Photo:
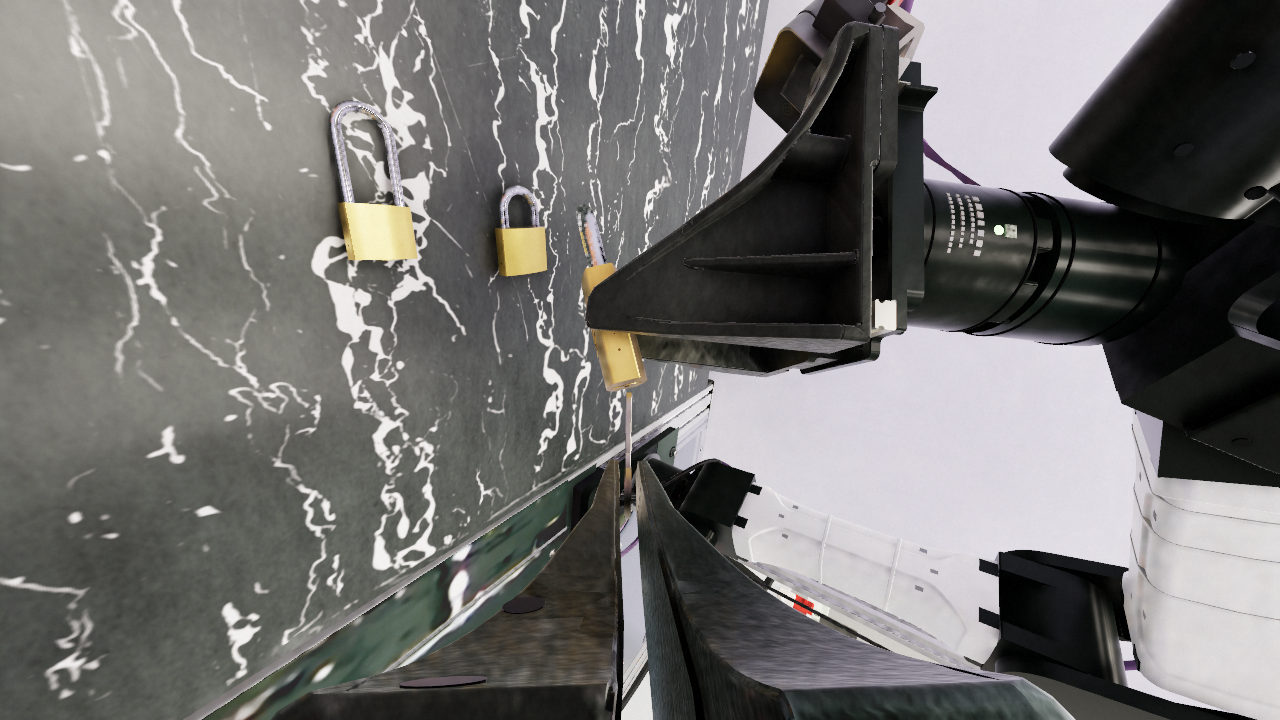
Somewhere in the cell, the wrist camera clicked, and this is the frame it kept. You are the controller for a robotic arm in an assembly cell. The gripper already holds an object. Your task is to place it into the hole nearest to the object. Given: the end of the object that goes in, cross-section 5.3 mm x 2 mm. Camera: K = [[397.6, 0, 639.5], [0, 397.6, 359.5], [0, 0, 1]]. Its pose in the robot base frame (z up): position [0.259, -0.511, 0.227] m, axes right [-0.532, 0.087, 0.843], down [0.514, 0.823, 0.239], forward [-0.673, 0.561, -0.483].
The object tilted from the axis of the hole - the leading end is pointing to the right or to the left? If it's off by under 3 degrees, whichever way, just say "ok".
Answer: Right
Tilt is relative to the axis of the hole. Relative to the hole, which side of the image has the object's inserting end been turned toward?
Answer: Right
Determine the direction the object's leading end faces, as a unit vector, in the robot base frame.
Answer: [-0.63, -0.71, -0.31]
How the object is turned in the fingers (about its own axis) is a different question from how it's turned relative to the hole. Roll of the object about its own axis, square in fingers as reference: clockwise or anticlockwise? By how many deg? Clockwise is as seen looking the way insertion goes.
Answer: Unclear from this view: probably between 8 degrees clockwise and 24 degrees anticlockwise. I'd look again from closer, or from another side.
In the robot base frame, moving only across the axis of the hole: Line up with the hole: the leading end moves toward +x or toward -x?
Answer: -x
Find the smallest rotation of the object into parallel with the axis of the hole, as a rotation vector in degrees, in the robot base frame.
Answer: [7, -10, 9]
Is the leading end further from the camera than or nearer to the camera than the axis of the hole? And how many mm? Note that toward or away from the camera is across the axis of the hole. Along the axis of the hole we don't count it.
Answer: Unclear from this view: somewhere between 16.0 mm nearer and 13.0 mm further. I'd look again from closer, or from another side.
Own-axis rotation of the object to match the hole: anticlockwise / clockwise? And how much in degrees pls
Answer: Hard to tell from this view: probably between 27 degrees clockwise and 5 degrees anticlockwise. I'd look again from closer, or from another side.
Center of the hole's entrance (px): [627, 386]
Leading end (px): [629, 392]
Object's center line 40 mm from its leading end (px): [627, 513]
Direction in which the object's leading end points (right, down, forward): [0.01, -0.99, 0.17]
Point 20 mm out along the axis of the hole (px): [640, 438]
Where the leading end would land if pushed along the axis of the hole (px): [627, 384]
